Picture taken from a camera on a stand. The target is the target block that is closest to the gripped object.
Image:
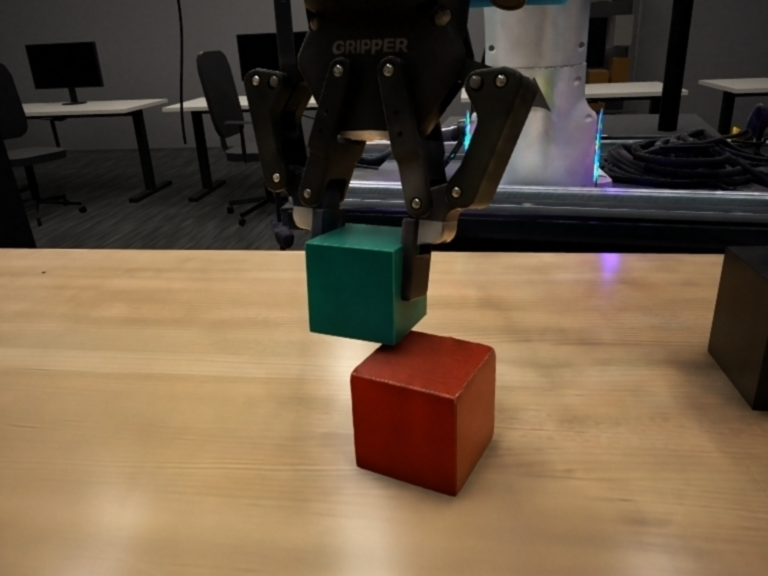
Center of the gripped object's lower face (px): (370, 323)
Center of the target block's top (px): (425, 358)
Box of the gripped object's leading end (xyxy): [307, 303, 428, 347]
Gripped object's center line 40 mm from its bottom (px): (369, 245)
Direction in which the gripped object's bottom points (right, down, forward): [0.01, 0.95, 0.31]
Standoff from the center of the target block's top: 3 mm
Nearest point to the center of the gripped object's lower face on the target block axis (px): (424, 352)
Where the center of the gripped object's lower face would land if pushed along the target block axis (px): (370, 329)
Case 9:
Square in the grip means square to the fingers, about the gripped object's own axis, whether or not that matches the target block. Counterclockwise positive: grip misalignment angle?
+5.4°
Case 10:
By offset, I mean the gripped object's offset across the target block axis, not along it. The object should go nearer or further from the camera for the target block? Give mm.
Nearer, 32 mm.
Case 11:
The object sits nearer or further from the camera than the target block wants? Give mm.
Further, 32 mm.
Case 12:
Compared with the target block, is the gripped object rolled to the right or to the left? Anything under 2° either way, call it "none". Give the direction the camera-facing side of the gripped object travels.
Right
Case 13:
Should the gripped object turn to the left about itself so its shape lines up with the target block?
Yes
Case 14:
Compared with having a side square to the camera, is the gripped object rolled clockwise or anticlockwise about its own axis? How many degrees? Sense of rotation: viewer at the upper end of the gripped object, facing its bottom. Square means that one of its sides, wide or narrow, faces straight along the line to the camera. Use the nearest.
Clockwise, 24.0°
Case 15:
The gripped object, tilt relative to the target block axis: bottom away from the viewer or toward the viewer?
Toward
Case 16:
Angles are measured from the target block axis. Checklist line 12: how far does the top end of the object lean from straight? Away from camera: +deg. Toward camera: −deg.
3.7°
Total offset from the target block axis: 41 mm
